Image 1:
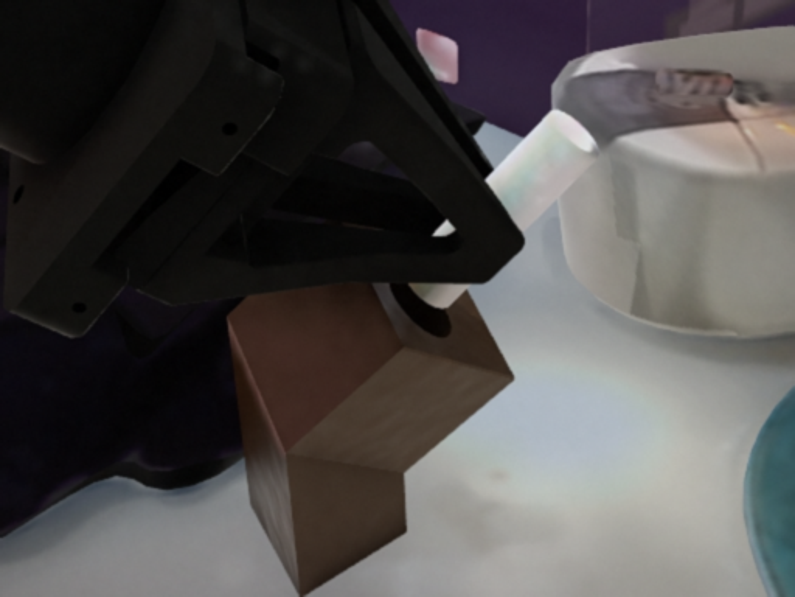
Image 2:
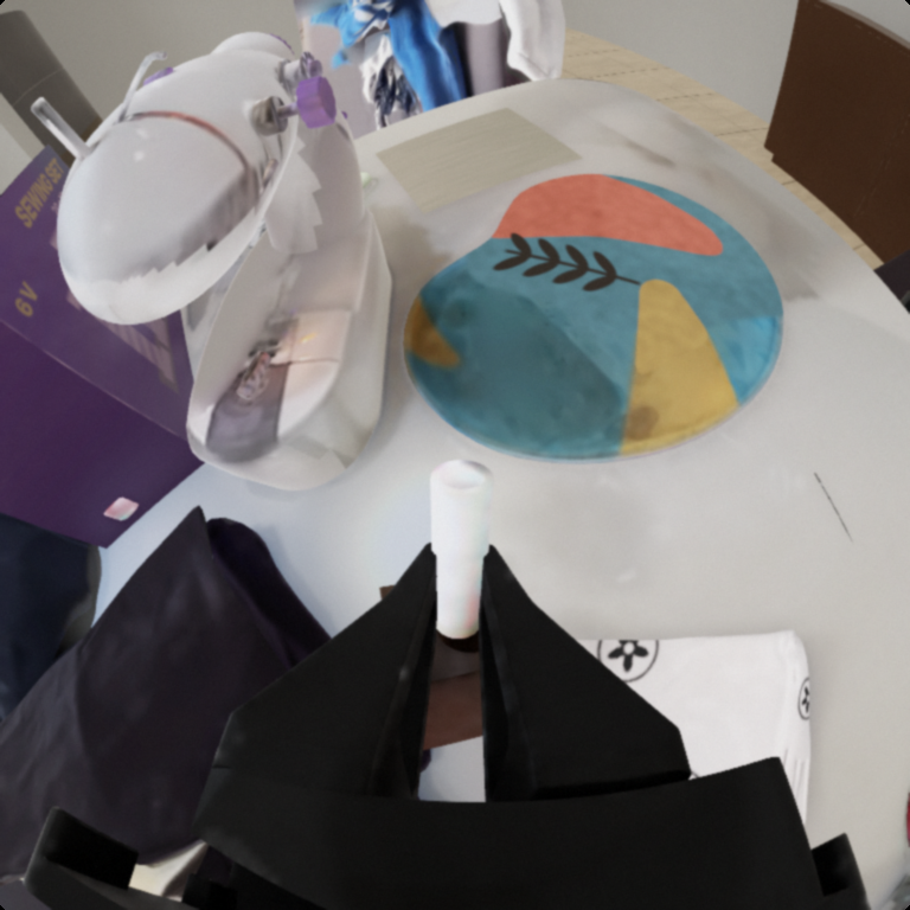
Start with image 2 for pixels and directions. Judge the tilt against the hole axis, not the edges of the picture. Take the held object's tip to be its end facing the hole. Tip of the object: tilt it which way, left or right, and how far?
2° to the right
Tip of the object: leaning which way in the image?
Left
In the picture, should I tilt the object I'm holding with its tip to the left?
No
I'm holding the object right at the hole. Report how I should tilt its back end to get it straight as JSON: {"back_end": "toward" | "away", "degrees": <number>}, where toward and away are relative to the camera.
{"back_end": "away", "degrees": 5}
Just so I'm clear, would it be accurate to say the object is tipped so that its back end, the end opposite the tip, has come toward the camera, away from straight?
Yes
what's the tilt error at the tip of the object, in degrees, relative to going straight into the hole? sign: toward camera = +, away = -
-5°
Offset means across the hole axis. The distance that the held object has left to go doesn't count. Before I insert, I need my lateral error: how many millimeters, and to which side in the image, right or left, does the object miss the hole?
3.7 mm, left
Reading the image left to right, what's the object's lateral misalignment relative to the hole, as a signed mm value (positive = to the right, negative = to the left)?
-3.7 mm
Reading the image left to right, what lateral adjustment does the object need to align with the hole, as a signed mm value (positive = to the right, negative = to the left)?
+3.7 mm
